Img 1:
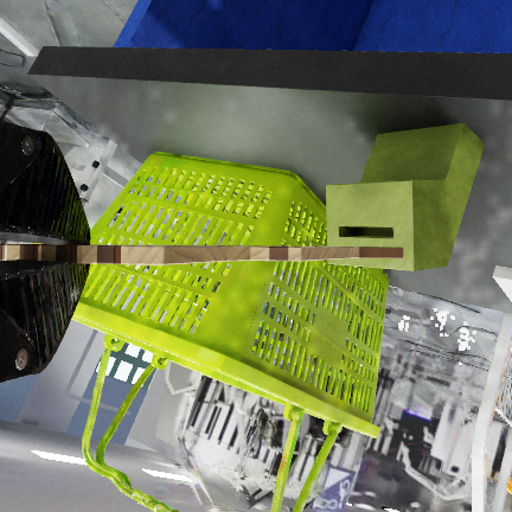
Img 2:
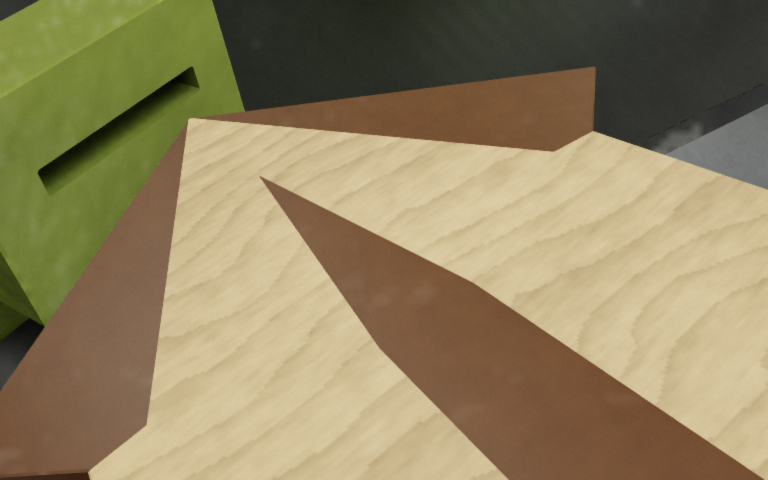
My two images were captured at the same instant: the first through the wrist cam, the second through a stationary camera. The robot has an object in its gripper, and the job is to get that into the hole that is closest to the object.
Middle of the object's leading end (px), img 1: (333, 250)
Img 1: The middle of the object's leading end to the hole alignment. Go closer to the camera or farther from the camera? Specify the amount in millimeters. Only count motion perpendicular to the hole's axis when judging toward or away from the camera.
2 mm farther
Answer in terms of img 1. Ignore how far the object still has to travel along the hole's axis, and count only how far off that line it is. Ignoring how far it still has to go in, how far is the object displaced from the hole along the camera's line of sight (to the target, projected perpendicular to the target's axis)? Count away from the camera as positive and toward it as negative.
-2 mm
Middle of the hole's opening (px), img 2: (125, 127)
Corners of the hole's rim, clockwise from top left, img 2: (36, 171), (192, 65), (200, 90), (49, 196)
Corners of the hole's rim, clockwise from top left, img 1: (338, 226), (393, 227), (393, 238), (338, 236)
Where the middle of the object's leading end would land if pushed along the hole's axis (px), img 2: (101, 99)
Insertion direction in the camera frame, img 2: [-0.81, -0.29, 0.52]
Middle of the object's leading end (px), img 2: (192, 128)
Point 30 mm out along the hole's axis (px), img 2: (220, 159)
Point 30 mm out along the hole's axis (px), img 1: (328, 235)
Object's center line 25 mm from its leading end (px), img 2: (261, 186)
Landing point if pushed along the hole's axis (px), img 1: (368, 247)
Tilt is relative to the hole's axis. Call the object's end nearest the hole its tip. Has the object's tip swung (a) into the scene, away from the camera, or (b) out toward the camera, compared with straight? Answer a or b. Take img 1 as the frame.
a
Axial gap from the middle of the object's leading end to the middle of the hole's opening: 28 mm
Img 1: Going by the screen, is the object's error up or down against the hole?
The error is down on the screen.
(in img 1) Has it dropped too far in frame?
Yes
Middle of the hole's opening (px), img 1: (364, 232)
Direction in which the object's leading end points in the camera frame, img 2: [-0.63, -0.49, 0.60]
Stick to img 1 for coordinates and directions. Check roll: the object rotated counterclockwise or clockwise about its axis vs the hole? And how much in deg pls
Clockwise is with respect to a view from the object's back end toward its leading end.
1° counterclockwise
